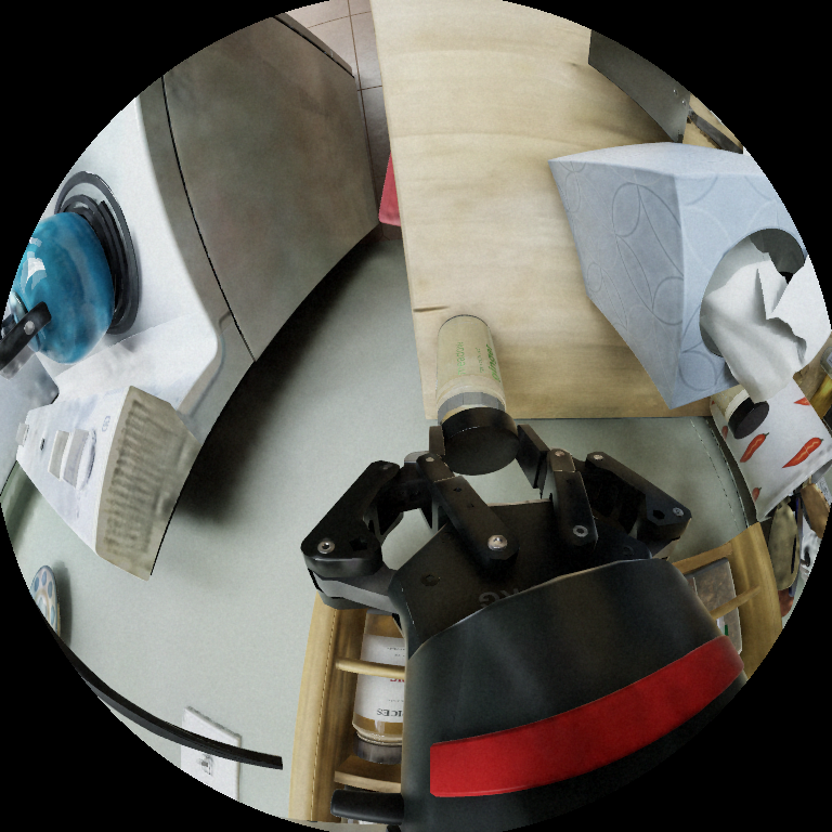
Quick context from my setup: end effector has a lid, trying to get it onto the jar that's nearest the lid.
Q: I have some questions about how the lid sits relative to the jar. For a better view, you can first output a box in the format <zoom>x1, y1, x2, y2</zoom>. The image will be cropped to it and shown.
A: <zoom>410, 350, 530, 470</zoom>
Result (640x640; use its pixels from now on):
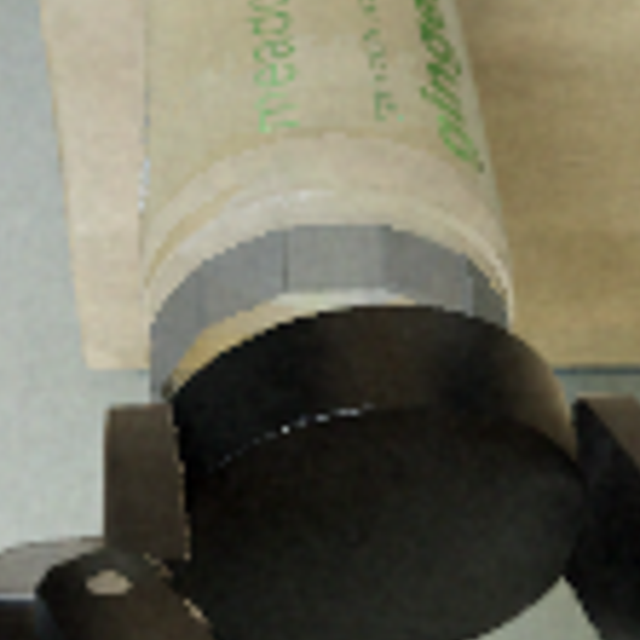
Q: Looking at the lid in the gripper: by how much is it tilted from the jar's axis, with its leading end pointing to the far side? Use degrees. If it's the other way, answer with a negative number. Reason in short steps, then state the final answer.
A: Leading end at (360, 454)
10 mm back along its center line: (371, 523)
If it were straight, that would be at (364, 525)
The difference has a component of 0.8 px to the near side
At about 5.3 px/mm, that's 0.8 / 5.3 = 0.2 mm
Its back end leans asin(0.2 / 10) = 1° that way, so its leading end points to the far side
Answer: 1
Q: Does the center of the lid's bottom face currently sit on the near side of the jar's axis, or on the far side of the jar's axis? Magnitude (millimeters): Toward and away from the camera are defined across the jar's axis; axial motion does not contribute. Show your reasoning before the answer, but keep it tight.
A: Leading end at (360, 454), jar at (334, 410)
Gap along the axis ≈ 4.2 mm
Pushed straight on, it lands at (358, 426)
Its miss has a component of 17.5 px to the far side
Scale that way ≈ 5.54 px/mm
Offset = 17.5 / 5.54 = 3.2 mm
Answer: far side, 3.2 mm
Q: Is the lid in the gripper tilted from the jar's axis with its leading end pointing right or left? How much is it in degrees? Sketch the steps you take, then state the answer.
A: Leading end at (360, 454)
10 mm back along its center line: (371, 523)
If it were straight, that would be at (364, 525)
The difference has a component of 6.7 px right
At about 9.02 px/mm, that's 6.7 / 9.02 = 0.7 mm
Its back end leans asin(0.7 / 10) = 4° that way, so its leading end points left
Answer: left, 4°
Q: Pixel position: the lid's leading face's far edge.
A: (366, 576)
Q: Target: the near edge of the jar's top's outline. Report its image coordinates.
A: (323, 278)
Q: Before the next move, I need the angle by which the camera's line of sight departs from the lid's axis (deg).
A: 51°
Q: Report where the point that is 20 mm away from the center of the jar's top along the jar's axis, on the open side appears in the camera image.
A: (341, 553)
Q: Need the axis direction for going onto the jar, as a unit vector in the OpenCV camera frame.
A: [0.08, -0.74, 0.67]
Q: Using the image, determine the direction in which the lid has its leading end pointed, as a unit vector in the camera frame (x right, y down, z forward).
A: [0.01, -0.72, 0.69]
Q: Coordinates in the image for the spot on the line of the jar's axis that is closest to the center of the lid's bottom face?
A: (335, 438)
